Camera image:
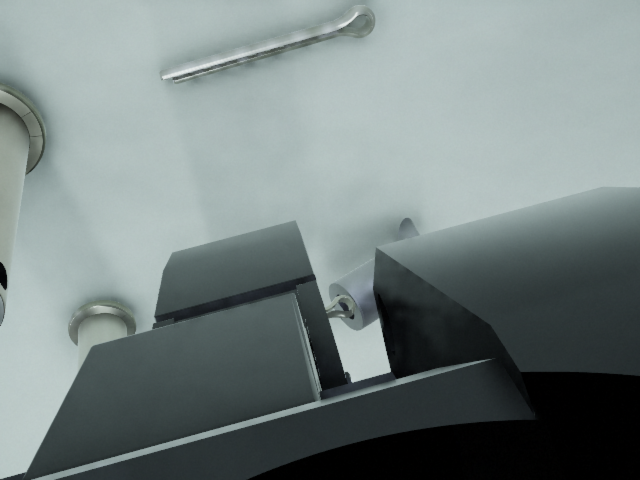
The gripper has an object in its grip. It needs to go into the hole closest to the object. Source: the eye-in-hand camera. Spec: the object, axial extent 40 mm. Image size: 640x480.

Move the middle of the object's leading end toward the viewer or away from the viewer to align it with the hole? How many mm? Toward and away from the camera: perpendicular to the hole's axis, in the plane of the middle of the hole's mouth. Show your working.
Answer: Leading end at [354, 302], hole at [345, 307]
Gap along the axis ≈ 0.1 mm
Pushed straight in, it lands at [354, 302]
Its miss has a component of 9.9 px toward the viewer
Scale that way ≈ 1.5 px/mm
Offset = 9.9 / 1.5 = 6.6 mm
Answer: away, 6.6 mm

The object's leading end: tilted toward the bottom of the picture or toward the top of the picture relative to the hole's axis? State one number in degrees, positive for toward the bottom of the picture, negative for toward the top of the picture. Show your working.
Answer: Leading end at [354, 302]
10 mm back along its center line: [321, 314]
If it were straight, that would be at [324, 321]
The difference has a component of 7.0 px toward the top of the picture
At about 3.83 px/mm, that's 7.0 / 3.83 = 1.8 mm
Its tail end leans asin(1.8 / 10) = 10° that way, so its leading end points toward the bottom of the picture
Answer: 10
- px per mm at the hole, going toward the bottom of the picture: 3.6
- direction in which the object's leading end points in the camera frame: [0.87, -0.28, 0.39]
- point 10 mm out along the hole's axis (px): [316, 324]
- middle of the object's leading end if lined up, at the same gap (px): [345, 307]
